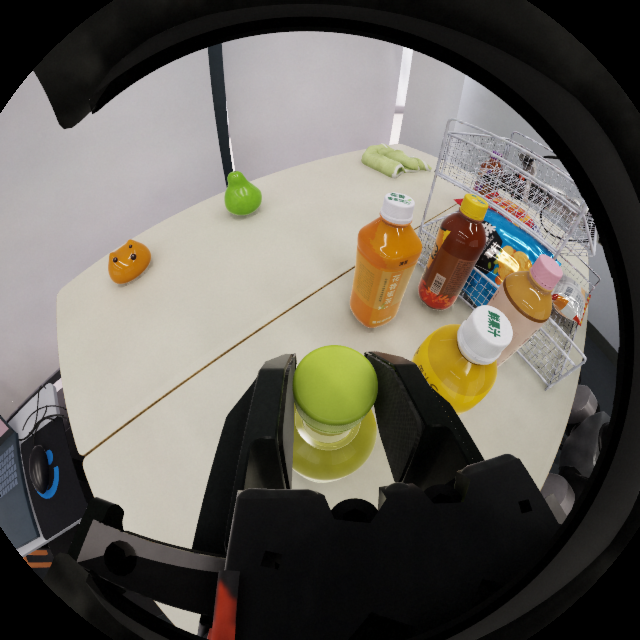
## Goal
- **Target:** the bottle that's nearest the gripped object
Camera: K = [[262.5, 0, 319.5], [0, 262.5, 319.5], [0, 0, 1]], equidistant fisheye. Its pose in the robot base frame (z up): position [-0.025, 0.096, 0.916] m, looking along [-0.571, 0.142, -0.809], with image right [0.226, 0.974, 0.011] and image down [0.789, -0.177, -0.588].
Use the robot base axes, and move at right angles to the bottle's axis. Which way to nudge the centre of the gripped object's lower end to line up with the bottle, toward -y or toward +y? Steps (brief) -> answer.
Move to the right ≈ -0.2 mm, along [0.38, 0.92, 0.00]
Move away from the viewer ≈ -2.0 mm, along [-0.92, 0.38, 0.00]
y: -0.2 × 0.92 + -2.0 × 0.38 = -0.9 mm
So: -y

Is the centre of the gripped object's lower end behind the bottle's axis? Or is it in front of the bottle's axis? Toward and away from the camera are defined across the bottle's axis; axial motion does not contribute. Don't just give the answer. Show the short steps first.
Lower end at (332, 397), bottle at (329, 408)
Gap along the axis ≈ 8.5 mm
Pushed straight on, it lands at (331, 403)
Its miss has a component of 4.5 px away from the viewer
Scale that way ≈ 2.25 px/mm
Offset = 4.5 / 2.25 = 2.0 mm
So: Behind

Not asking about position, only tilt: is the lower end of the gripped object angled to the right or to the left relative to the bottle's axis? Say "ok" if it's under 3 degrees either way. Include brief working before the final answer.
Lower end at (332, 397)
10 mm back along its center line: (334, 389)
If it were straight, that would be at (333, 388)
The difference has a component of 0.7 px to the right
At about 2.81 px/mm, that's 0.7 / 2.81 = 0.2 mm
Its tail end leans asin(0.2 / 10) = 1° that way, so its lower end points to the left
So: ok

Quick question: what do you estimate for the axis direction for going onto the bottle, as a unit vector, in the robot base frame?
[0.00, 0.00, -1.00]

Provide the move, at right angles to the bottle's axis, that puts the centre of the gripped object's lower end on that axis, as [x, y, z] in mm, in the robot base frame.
[1.8, -1.0, 0.0]
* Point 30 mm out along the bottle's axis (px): (334, 380)
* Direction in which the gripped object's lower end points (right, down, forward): [-0.03, 0.54, 0.84]
